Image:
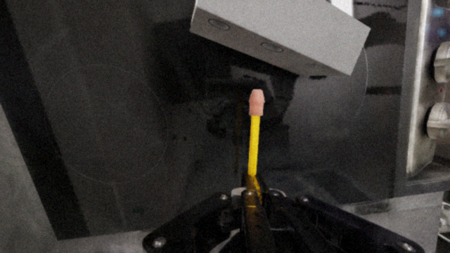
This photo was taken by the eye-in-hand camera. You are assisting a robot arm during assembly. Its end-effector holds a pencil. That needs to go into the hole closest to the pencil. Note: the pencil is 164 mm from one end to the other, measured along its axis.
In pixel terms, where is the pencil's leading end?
(257, 89)
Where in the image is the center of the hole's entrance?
(271, 47)
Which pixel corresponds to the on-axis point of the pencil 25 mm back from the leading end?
(255, 118)
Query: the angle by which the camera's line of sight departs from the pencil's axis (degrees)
86.5
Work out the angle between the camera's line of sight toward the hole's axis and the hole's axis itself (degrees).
74.2
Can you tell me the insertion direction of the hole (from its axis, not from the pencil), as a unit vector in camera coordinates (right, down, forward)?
[0.29, -0.94, -0.20]
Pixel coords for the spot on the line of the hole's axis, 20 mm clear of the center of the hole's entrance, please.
(263, 71)
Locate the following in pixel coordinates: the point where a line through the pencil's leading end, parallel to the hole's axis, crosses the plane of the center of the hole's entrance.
(271, 47)
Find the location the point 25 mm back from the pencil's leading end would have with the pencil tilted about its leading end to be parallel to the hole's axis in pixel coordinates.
(248, 116)
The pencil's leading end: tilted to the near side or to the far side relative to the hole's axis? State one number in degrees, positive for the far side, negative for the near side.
0.4
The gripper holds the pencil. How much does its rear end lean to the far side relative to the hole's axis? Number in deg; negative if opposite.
-0.4
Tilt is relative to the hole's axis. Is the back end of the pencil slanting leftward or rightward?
It slants rightward.
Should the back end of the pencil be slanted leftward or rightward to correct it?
It should be slanted leftward.
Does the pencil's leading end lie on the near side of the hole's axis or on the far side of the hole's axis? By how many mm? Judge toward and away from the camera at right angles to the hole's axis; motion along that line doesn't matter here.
Can't tell exactly from this view: somewhere between 6.0 mm to the near side and 6.0 mm to the far side. A closer look or another angle would help.
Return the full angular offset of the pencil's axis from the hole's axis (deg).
14.8
